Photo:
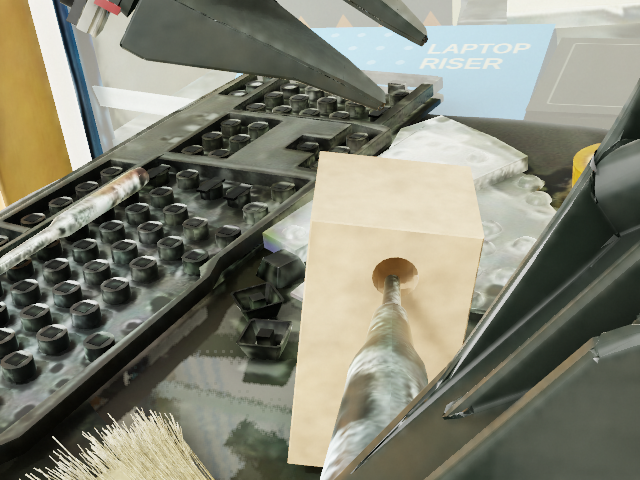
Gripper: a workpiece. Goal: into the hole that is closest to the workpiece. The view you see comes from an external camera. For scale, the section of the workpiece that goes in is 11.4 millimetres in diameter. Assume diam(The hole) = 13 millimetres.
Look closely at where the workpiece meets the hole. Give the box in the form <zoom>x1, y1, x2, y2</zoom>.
<zoom>320, 250, 480, 410</zoom>
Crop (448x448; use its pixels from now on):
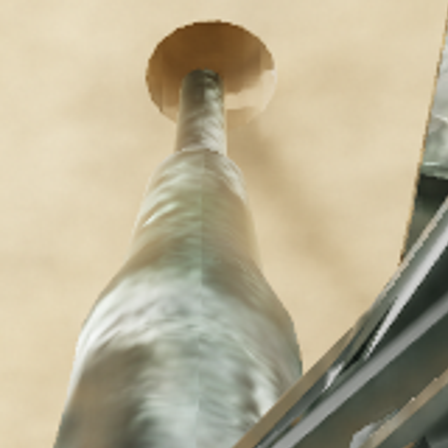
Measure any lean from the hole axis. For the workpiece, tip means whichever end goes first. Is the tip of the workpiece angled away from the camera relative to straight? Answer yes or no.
yes
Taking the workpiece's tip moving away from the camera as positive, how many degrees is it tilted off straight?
6.6°
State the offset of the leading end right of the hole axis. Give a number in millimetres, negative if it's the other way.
-0.8
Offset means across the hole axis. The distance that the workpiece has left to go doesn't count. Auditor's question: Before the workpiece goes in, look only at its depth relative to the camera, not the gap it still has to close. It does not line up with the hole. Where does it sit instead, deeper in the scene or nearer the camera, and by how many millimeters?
Deeper in the scene, 0.8 mm
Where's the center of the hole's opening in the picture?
(211, 77)
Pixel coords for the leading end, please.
(202, 88)
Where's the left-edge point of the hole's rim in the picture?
(145, 78)
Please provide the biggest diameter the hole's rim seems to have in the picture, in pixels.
130 px
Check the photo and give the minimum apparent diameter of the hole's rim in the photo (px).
111 px
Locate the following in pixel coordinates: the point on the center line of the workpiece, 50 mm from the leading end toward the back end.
(190, 342)
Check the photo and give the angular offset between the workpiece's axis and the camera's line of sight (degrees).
24.5°
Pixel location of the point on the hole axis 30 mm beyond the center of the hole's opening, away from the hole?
(215, 249)
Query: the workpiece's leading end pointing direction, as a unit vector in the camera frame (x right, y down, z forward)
[0.09, -0.37, 0.92]
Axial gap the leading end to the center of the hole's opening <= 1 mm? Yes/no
yes
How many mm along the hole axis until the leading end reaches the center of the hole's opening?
0.9 mm
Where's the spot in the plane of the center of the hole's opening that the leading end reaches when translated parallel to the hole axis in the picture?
(202, 84)
